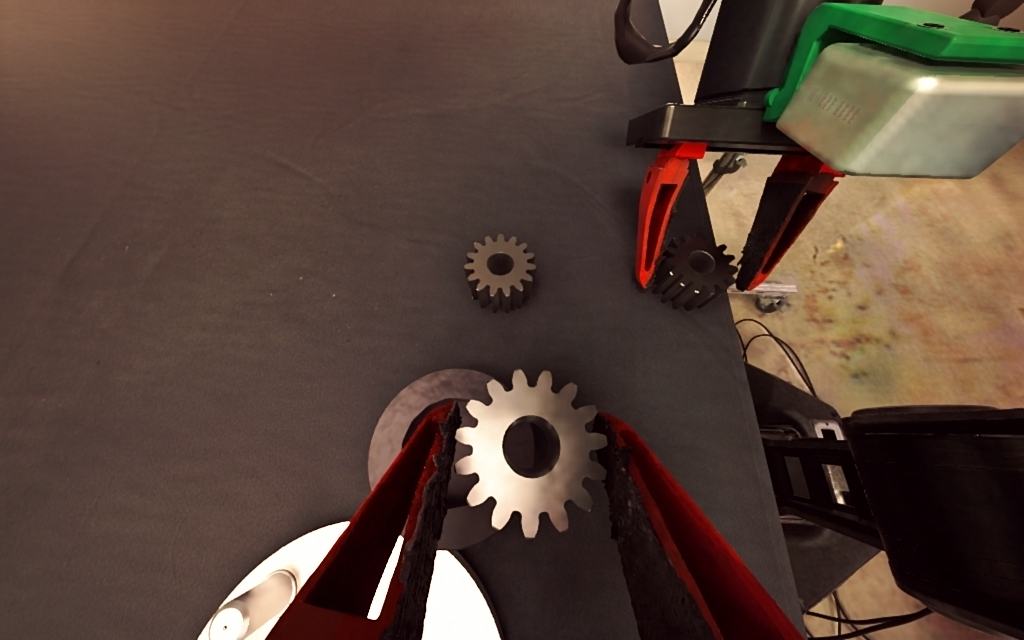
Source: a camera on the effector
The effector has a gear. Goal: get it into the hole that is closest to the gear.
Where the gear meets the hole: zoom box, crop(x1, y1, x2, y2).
crop(400, 290, 750, 640)
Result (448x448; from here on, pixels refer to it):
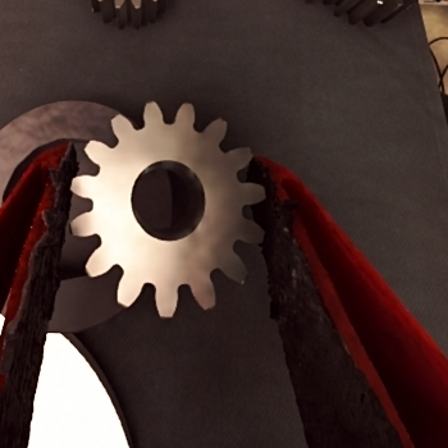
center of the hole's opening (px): (66, 204)
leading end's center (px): (161, 197)
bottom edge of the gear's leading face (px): (162, 289)
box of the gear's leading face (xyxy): [83, 119, 238, 287]
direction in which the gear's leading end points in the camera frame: [-0.01, 0.37, 0.93]
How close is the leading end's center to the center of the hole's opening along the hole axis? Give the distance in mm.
Hard to tell from nearly end-on: roughly 14 to 30 mm. A side view would help.
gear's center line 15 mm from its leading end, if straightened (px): (164, 198)
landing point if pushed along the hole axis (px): (157, 196)
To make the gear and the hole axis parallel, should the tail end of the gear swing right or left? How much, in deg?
0.3° left
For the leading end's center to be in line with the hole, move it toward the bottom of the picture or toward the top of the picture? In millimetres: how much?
2.6 mm down
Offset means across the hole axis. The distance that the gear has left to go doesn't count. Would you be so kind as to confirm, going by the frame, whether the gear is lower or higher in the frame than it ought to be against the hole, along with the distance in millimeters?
Higher, 2.6 mm
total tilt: 0.3°
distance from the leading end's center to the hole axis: 30.2 mm
